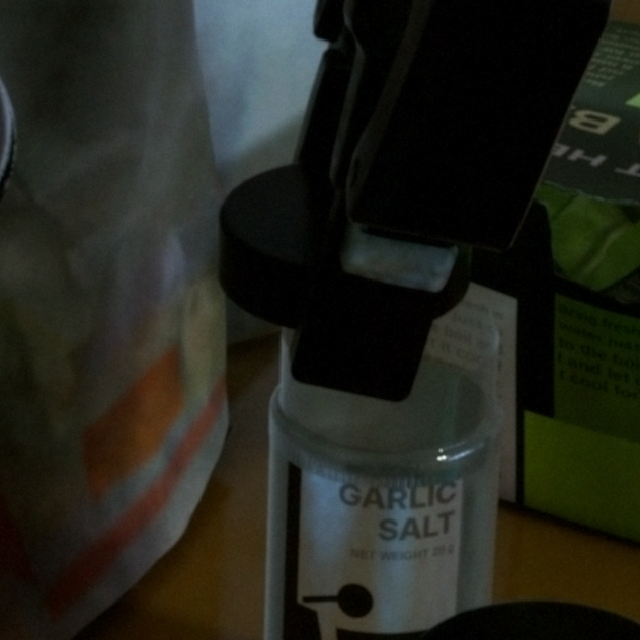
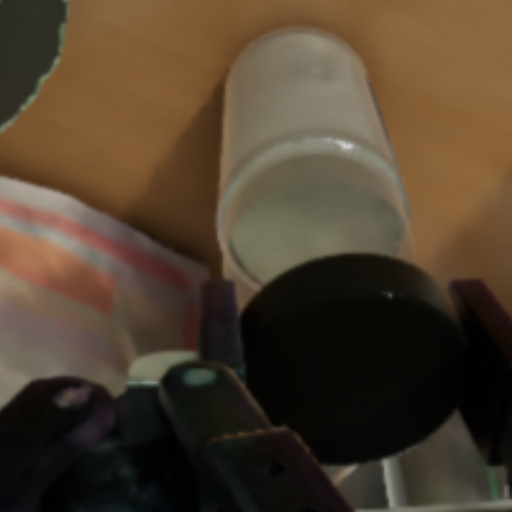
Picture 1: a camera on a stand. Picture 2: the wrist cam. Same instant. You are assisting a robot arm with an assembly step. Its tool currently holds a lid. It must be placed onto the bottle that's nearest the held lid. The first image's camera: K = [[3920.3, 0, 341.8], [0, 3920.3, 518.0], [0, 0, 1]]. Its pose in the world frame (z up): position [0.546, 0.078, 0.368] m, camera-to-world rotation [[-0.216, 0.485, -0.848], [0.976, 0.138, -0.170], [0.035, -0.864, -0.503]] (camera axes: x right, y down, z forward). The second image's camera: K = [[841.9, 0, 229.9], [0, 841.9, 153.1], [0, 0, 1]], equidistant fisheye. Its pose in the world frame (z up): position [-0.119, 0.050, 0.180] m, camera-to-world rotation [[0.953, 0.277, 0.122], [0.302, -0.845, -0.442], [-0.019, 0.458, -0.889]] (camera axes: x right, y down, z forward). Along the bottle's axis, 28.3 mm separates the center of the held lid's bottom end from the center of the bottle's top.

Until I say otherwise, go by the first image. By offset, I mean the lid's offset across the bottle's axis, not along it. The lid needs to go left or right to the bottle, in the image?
Right
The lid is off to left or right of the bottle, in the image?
Left
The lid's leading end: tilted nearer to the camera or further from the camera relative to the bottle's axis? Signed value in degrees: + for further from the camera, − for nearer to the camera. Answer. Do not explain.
+1.4
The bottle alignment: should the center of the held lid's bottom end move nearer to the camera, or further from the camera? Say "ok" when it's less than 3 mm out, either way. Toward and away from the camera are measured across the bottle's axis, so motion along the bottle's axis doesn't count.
Further
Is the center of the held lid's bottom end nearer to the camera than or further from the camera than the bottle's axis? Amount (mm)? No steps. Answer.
6 mm nearer
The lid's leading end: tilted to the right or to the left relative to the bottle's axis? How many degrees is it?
0.0 degrees
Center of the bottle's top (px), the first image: [387, 401]
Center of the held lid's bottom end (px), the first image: [343, 275]
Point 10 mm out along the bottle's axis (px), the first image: [389, 353]
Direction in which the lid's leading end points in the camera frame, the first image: [-0.03, 0.85, 0.52]
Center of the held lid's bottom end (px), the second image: [346, 346]
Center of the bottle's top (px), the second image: [315, 228]
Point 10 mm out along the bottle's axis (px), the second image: [318, 254]
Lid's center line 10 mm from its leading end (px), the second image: [352, 380]
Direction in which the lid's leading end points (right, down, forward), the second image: [-0.01, -0.46, 0.89]
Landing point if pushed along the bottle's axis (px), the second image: [334, 264]
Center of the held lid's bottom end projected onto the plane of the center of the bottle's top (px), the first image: [337, 414]
